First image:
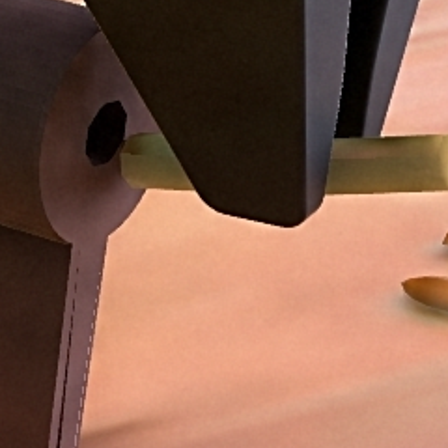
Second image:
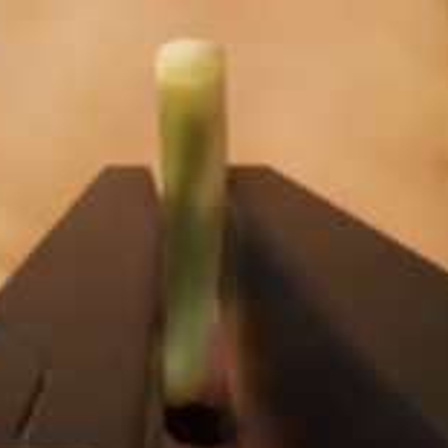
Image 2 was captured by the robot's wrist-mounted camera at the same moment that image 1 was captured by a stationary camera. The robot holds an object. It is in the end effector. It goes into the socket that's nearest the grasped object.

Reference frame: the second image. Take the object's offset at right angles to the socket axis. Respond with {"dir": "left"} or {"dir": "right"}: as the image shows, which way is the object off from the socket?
{"dir": "left"}

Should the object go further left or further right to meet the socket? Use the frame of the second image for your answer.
right

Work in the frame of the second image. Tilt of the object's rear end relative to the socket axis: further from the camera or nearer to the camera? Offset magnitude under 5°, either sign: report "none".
Nearer

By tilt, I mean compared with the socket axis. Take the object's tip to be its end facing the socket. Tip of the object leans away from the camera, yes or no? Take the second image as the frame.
Yes

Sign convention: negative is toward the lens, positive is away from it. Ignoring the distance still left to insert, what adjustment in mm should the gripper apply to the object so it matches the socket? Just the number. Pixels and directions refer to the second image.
-2.9

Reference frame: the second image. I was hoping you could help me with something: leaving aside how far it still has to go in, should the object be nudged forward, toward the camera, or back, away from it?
forward
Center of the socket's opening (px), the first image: (106, 133)
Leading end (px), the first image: (134, 160)
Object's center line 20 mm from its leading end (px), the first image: (314, 161)
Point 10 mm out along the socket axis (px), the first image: (194, 158)
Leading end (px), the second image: (172, 384)
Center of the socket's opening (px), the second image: (200, 425)
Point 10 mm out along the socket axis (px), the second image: (211, 323)
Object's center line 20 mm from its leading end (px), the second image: (183, 207)
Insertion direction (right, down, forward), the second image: [-0.04, 0.95, 0.30]
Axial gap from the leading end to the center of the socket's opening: 1.7 mm
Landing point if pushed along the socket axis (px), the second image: (171, 400)
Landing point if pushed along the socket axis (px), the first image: (120, 156)

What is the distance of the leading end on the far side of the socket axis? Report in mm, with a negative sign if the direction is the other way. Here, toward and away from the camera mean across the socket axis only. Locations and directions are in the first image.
3.6

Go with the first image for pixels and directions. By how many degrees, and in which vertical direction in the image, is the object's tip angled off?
13° down

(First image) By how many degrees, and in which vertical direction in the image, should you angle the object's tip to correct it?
13° up

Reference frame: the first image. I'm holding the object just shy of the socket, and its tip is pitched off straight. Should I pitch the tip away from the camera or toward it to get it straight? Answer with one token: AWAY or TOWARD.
TOWARD

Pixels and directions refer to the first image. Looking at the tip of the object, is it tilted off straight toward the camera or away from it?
Away
